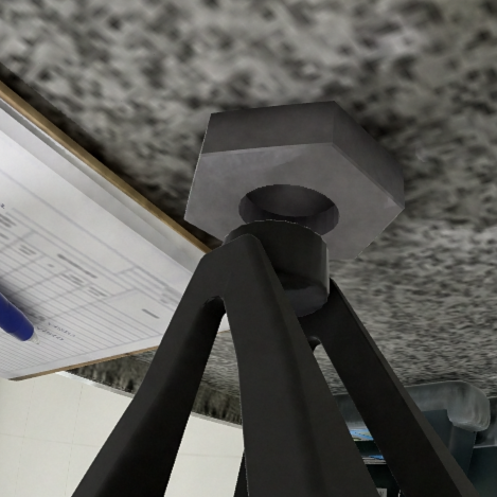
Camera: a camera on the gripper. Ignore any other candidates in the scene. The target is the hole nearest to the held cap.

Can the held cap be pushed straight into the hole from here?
Not yet. Tilt the held cap's back end 2.6° left and 3.3° away from the camera, pivoting on its leading end. Shift the held cap 2.5 mm right and 8.1 mm away from the camera. Then guide it straight in.
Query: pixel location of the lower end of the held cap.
[275, 248]
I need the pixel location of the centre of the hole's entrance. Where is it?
[288, 214]
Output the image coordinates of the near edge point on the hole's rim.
[292, 184]
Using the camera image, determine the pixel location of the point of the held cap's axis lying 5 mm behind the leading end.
[274, 266]
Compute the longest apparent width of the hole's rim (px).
102 px
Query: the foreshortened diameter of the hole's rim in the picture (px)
55 px
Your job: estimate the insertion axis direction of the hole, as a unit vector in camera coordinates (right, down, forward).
[0.07, -0.90, 0.44]
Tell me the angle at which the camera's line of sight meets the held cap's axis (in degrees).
57.7°
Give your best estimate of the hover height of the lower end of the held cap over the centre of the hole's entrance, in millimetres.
15.2 mm
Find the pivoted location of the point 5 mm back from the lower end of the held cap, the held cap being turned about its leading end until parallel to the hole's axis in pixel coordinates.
[273, 267]
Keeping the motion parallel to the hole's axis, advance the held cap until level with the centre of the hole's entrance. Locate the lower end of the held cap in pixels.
[280, 196]
